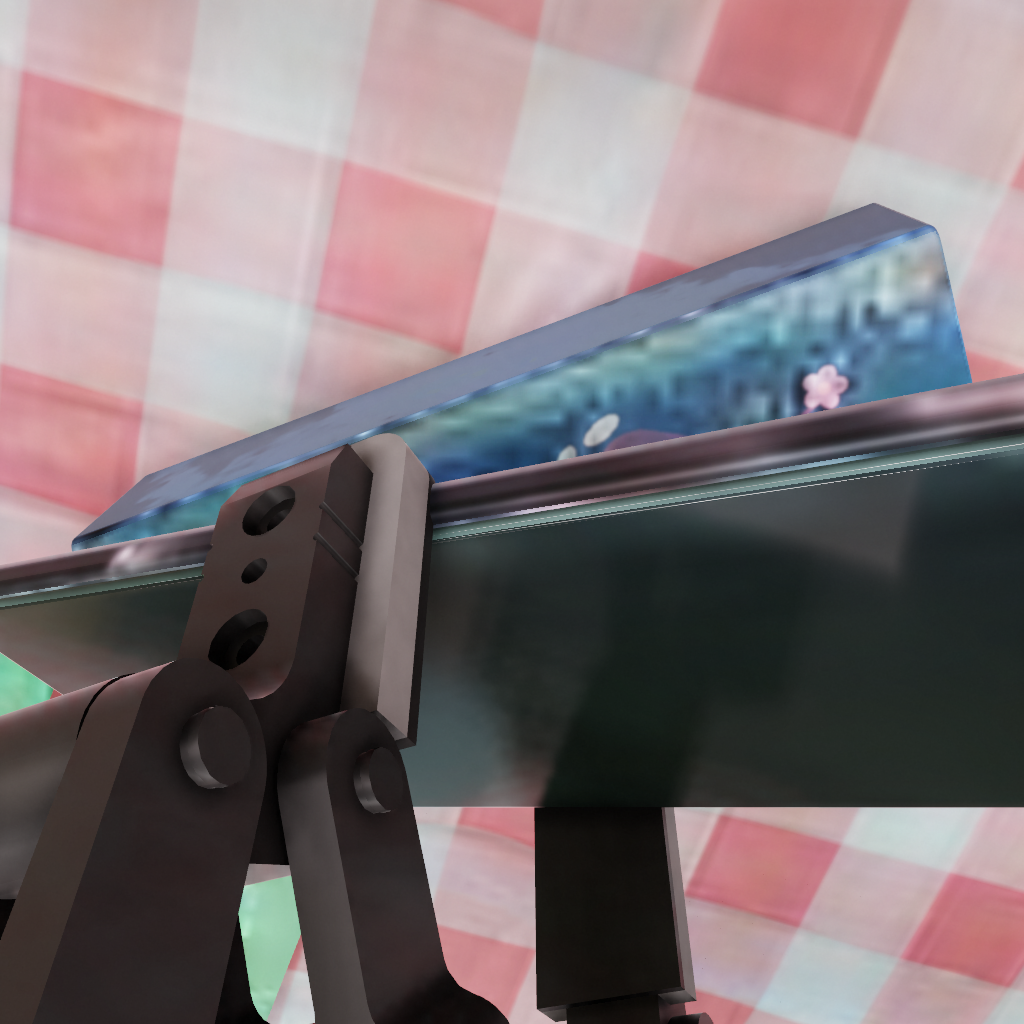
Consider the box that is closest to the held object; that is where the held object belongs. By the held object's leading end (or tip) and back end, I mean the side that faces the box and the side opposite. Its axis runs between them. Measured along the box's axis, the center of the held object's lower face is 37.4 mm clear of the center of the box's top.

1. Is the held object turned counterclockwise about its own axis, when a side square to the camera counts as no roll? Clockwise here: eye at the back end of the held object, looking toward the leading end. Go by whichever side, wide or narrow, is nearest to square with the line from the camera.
Yes

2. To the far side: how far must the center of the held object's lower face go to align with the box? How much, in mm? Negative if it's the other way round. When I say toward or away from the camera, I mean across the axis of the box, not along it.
0

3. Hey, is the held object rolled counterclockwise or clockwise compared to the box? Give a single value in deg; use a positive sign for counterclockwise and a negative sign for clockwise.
+1

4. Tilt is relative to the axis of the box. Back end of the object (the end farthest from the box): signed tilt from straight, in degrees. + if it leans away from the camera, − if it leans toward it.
29°

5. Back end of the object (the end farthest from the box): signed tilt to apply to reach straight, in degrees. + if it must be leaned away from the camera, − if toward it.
-29°

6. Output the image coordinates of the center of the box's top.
[521, 542]

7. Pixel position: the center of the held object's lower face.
[504, 650]

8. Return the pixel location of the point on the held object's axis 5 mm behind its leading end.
[497, 680]

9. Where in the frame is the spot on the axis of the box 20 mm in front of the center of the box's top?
[513, 594]

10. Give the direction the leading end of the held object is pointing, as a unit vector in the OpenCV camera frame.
[0.20, -0.77, 0.60]

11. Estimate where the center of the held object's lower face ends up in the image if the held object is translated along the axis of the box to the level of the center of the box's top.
[519, 541]

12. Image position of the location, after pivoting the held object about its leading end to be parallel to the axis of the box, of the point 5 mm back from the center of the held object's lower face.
[501, 669]

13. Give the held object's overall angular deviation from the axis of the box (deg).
30
